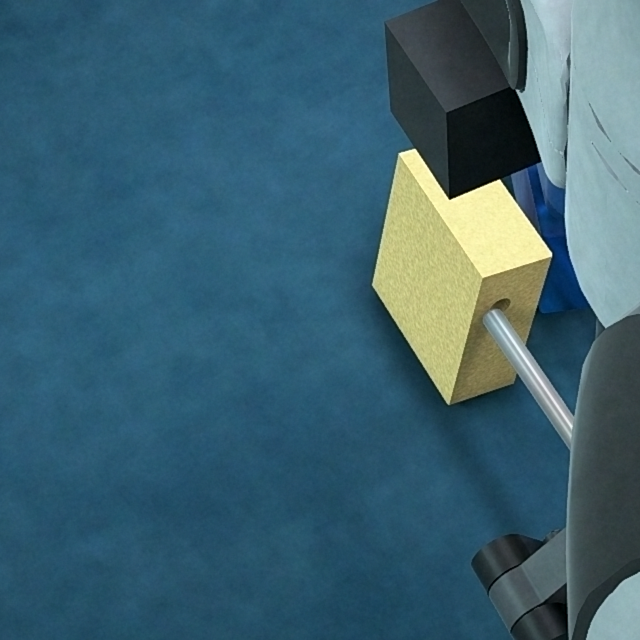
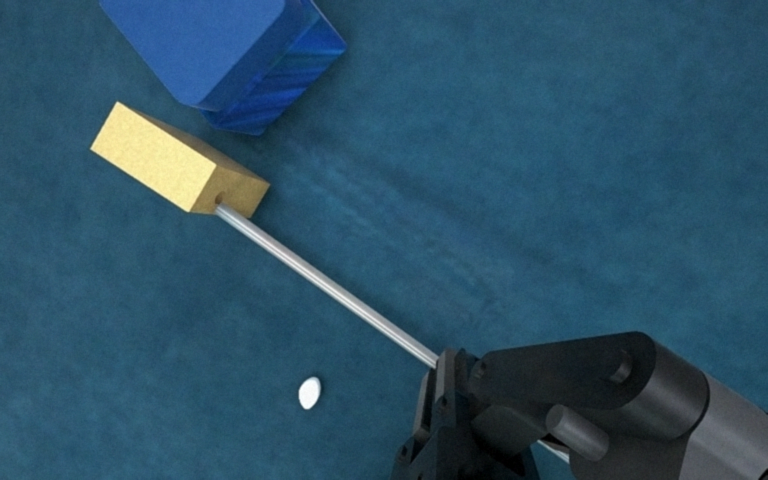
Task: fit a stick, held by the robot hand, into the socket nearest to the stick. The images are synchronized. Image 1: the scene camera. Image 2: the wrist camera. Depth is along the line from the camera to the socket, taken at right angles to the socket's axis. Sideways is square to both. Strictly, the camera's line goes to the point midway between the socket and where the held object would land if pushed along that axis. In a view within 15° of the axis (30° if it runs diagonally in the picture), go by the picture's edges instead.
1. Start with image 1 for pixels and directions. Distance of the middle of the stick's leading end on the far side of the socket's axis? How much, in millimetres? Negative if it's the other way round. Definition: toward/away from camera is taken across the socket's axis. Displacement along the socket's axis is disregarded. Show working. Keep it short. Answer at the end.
Image 1: leading end at (491, 315), socket at (499, 306)
Image 2: leading end at (218, 207), socket at (220, 197)
Let g be the gap along the axis, d the offset away from image 1's camera, and s the offset to the right in image 1
s ≈ -3.2 mm
In image 1 it looks 0.5 mm out along the axis: 0.87 g + 0.5 d = 0.5
In image 2 it looks 4.0 mm across the axis (down is positive): -0.66 d - 0.75 s = 4.0
Solving: g = 2.0 mm, d = -2.4 mm
=> -2.4
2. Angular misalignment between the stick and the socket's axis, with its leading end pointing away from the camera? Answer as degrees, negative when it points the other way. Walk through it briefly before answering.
If it were straight, the stick would be seen about 60° from end-on
It's seen about 56° from end-on
Its tail end leans 60 - 56 = 4° nearer to the camera, so its leading end points further from the camera
=> 4
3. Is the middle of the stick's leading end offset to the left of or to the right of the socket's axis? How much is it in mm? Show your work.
Leading end at (491, 315), socket at (499, 306)
Gap along the axis ≈ 2.0 mm
Pushed straight in, it lands at (487, 309)
Its miss has a component of 12.0 px to the left
Scale that way ≈ 3.68 px/mm
Offset = 12.0 / 3.68 = 3.3 mm
=> Left, 3.3 mm
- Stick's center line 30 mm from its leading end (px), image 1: (544, 393)
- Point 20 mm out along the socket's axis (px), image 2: (257, 221)
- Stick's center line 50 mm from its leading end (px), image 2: (310, 272)
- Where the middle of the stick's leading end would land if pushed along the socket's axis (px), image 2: (215, 205)
